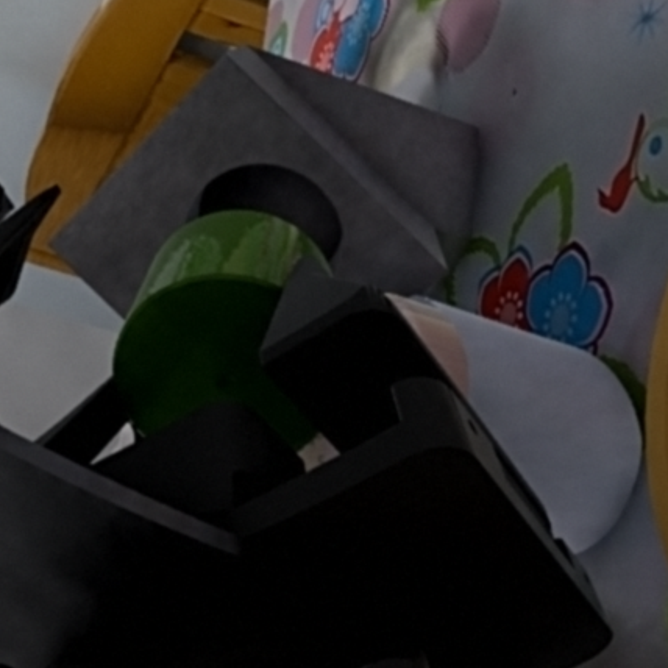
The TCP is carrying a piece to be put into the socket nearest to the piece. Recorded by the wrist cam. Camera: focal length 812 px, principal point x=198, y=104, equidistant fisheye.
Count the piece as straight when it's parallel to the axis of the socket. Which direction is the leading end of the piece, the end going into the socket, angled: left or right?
left
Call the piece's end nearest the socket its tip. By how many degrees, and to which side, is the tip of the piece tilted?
4° to the left
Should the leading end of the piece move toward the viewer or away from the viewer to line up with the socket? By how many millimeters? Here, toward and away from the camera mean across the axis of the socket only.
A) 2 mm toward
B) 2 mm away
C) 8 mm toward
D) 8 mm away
A
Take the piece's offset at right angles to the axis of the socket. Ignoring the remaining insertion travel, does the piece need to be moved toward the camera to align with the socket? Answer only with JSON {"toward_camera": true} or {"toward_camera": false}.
{"toward_camera": true}
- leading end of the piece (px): x=240, y=300
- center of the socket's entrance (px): x=262, y=242
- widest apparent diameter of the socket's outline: 160 px
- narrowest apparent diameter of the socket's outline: 151 px
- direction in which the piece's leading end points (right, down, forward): [0.12, -0.17, 0.98]
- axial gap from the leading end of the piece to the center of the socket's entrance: 47 mm
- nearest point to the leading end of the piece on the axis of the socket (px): x=243, y=293
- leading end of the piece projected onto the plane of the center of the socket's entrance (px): x=260, y=248
